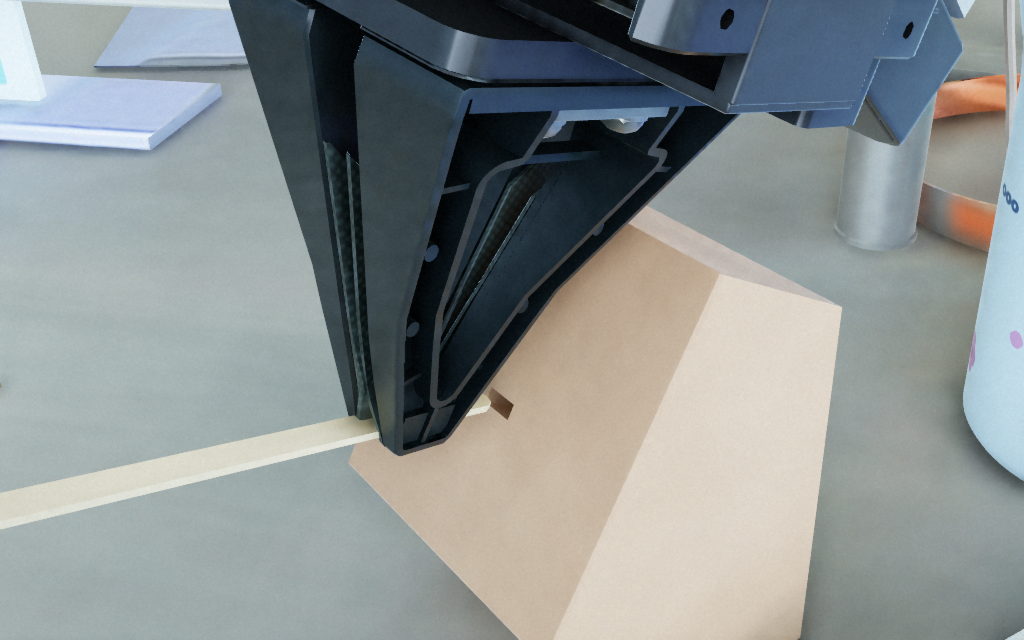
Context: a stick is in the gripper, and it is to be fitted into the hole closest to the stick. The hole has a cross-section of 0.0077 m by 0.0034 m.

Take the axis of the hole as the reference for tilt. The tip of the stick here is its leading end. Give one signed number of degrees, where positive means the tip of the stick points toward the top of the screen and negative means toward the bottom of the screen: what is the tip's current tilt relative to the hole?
14

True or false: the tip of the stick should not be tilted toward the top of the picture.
True

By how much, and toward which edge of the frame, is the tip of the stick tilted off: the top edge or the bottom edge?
14° toward the top edge

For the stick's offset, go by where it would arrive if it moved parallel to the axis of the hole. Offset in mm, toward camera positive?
2.0 mm

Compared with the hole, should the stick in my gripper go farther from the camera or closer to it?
It should go farther from the camera.

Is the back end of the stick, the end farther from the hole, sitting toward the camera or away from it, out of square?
Toward the camera

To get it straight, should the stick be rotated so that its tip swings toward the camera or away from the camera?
Toward the camera
